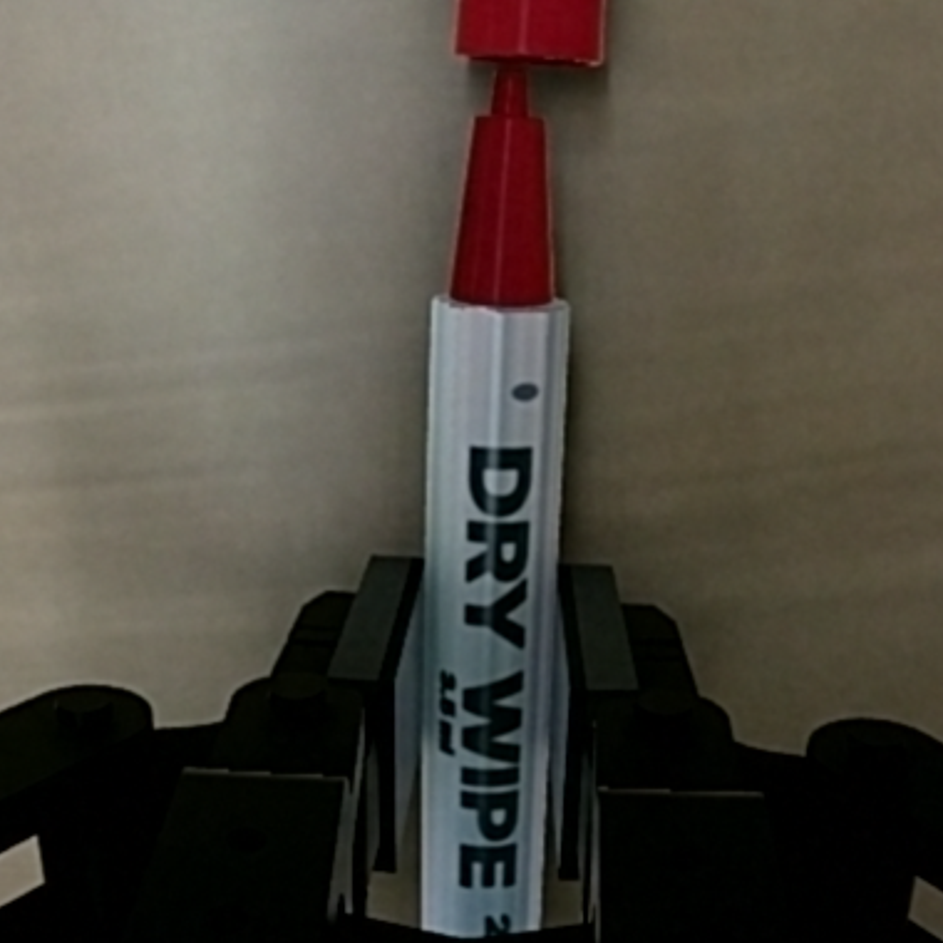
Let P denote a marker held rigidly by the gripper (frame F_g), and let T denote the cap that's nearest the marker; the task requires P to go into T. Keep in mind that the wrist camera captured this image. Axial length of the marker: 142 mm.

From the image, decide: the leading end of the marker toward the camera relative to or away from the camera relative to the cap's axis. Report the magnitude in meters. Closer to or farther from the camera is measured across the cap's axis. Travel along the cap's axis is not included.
Hard to tell from this view: probably between 0.0130 m toward and 0.0110 m away. I'd look again from closer, or from another side.
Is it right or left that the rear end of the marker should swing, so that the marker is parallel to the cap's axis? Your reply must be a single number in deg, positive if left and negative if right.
+1
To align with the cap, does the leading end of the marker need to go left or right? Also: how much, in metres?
0.0017 m right
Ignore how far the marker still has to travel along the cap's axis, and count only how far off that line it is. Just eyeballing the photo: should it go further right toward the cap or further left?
It should go further right.
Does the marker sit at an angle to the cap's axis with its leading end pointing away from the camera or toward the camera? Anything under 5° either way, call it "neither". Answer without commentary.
neither
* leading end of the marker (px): [511, 70]
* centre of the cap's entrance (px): [527, 60]
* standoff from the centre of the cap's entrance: 0.0014 m
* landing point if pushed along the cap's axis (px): [512, 58]
